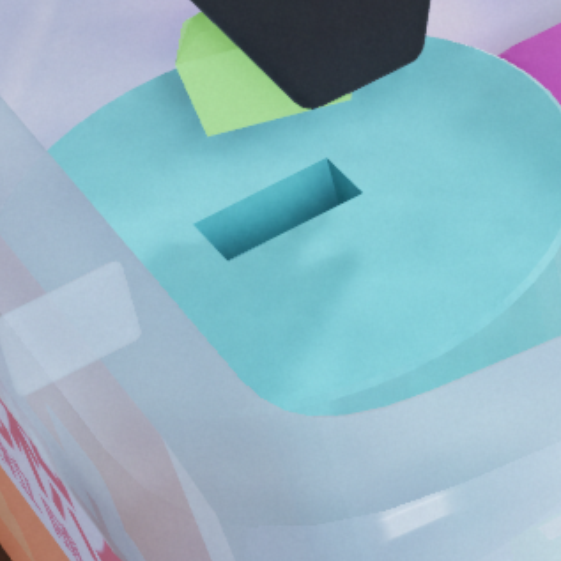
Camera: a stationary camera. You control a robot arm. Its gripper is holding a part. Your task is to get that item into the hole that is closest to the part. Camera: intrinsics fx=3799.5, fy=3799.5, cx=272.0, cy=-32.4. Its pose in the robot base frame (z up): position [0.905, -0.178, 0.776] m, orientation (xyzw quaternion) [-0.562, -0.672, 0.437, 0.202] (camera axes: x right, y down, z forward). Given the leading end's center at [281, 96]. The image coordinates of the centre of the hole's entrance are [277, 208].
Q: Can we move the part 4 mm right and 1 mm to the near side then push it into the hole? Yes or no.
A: No. That move goes the wrong way. Tilt the part's back end 7 degrees right and 3 degrees to the near side, pivoting on its leading end. Roll it 32 degrees counterclockwise, as seen from its back end. Move the part 4 mm left and 1 mm to the near side. Then push it straight in.

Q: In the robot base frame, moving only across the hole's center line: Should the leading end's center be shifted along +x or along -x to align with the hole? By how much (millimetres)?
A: 3 mm +x

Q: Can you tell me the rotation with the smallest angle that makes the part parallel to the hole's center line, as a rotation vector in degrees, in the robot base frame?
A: [-8, 0, 0]

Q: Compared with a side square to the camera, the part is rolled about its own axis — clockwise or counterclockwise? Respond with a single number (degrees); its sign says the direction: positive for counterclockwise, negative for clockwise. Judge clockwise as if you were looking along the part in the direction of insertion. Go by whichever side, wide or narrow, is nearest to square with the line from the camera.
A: -17
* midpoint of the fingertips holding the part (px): [346, 66]
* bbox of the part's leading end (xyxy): [207, 57, 355, 136]
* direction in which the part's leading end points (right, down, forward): [0.34, 0.80, 0.49]
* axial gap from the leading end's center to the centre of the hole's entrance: 13 mm
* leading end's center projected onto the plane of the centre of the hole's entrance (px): [308, 194]
